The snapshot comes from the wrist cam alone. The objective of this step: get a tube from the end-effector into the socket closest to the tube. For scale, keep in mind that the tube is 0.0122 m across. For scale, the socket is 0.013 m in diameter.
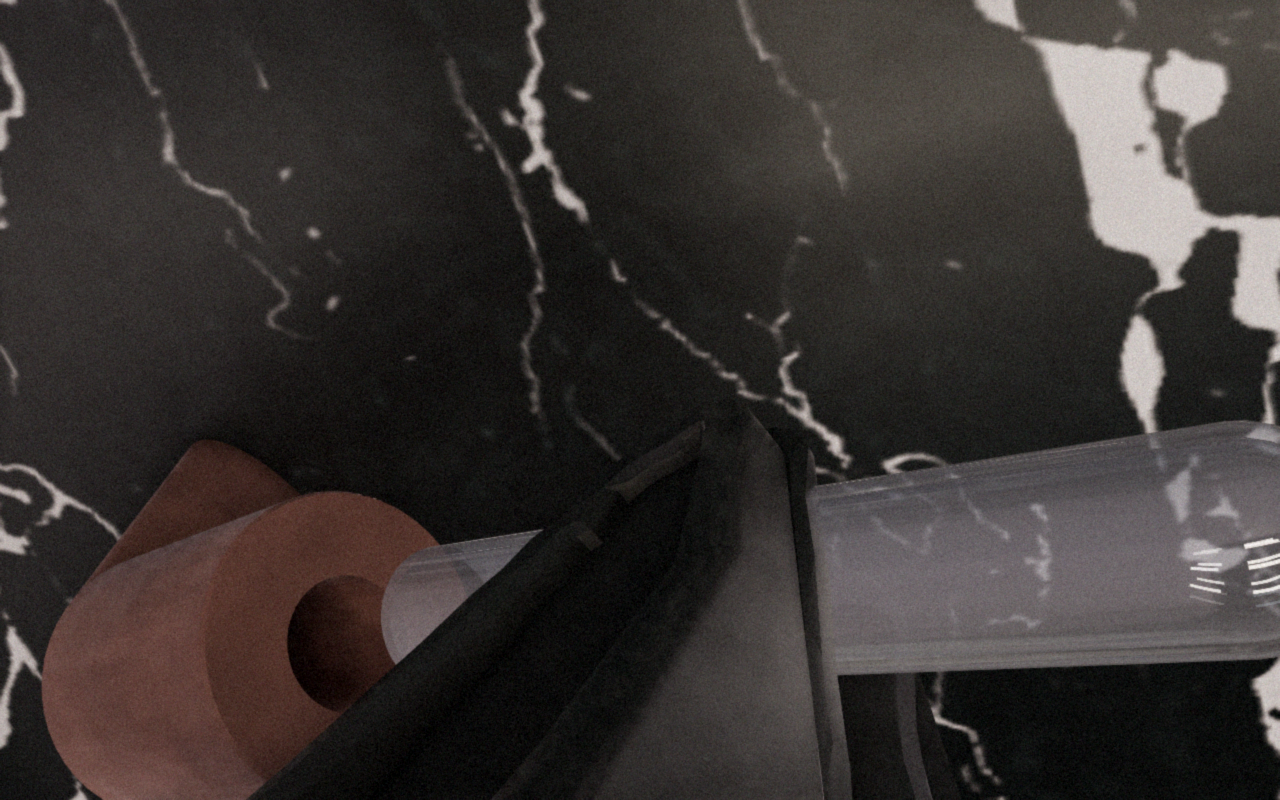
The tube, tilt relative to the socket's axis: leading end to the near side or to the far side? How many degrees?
1° to the far side
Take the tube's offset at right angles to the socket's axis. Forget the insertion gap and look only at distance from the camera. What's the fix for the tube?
Move it away from the camera.
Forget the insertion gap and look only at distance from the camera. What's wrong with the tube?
Too close to the camera.
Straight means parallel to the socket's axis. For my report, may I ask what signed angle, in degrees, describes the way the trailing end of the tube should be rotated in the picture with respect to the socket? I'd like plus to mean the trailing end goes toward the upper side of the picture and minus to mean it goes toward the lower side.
+4°
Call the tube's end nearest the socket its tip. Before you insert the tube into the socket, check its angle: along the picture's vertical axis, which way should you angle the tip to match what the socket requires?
Down
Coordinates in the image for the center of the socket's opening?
(349, 643)
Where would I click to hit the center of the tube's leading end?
(442, 617)
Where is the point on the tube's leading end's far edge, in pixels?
(500, 605)
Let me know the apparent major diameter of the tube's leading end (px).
145
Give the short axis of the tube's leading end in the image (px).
119
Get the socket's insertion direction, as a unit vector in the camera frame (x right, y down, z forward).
[-0.65, 0.23, 0.72]
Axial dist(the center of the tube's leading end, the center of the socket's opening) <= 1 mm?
no
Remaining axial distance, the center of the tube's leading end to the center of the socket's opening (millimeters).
19 mm
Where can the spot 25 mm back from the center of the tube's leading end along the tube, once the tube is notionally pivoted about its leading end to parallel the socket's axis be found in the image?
(632, 575)
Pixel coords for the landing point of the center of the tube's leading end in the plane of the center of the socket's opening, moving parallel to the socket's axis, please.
(331, 642)
